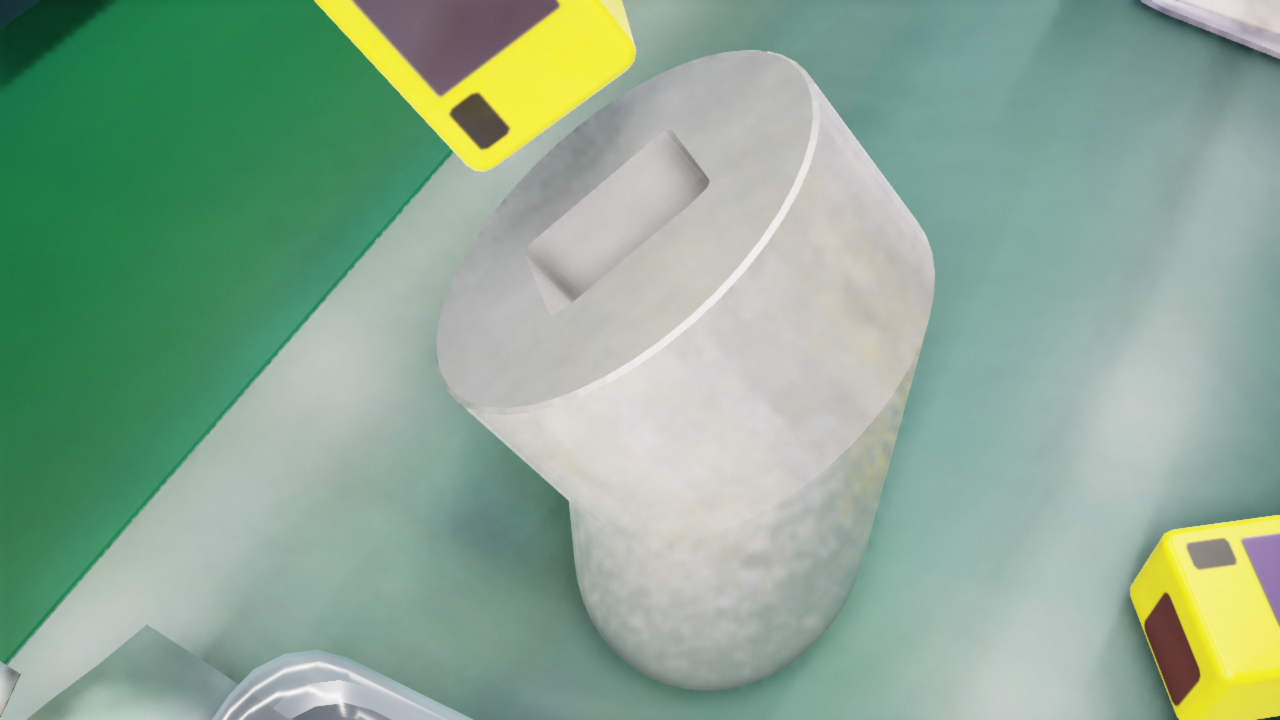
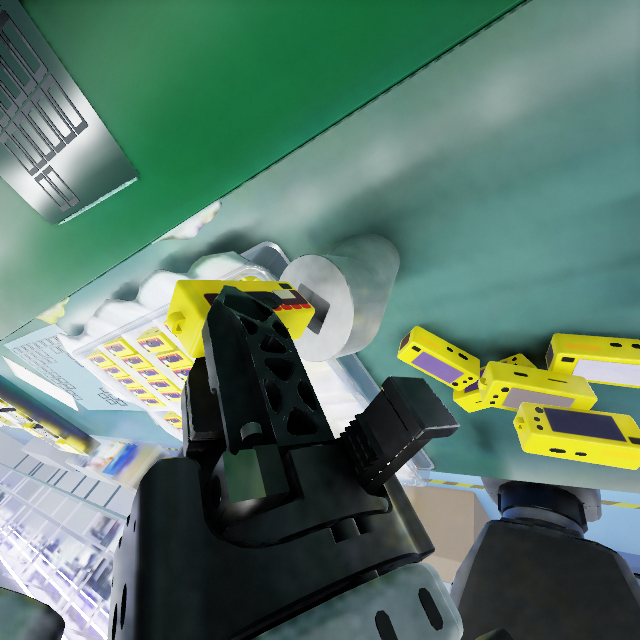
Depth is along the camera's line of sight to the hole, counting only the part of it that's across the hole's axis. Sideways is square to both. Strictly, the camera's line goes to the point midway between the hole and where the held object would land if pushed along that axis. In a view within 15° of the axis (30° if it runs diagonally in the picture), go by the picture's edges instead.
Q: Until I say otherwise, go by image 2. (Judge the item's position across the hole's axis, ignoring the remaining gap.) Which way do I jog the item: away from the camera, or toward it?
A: away
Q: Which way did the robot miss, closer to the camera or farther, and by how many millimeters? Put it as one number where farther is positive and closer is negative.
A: -7 mm
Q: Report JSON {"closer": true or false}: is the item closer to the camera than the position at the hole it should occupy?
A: {"closer": true}
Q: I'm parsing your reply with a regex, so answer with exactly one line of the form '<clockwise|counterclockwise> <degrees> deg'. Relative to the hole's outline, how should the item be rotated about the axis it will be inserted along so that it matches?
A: counterclockwise 9 deg
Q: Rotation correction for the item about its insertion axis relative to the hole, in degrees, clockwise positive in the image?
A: -9
